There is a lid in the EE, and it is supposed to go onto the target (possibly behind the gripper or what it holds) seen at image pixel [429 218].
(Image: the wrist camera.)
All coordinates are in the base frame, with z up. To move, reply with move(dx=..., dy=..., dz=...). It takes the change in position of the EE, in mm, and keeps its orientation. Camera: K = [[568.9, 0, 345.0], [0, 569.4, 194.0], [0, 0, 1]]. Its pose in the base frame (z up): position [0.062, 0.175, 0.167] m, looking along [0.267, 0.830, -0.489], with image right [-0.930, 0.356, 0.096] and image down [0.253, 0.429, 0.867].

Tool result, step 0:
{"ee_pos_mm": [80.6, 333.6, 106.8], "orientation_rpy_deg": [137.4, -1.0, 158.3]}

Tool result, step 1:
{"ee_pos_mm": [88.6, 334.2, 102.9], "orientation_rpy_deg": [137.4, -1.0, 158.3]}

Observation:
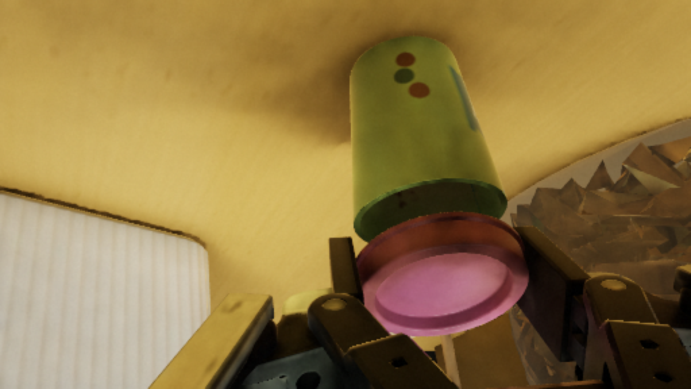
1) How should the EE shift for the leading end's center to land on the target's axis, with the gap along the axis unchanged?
move(dx=-1.1, dy=-3.0, dz=0.0)
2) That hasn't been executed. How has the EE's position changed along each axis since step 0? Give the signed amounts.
[8.0, 0.6, -3.9]
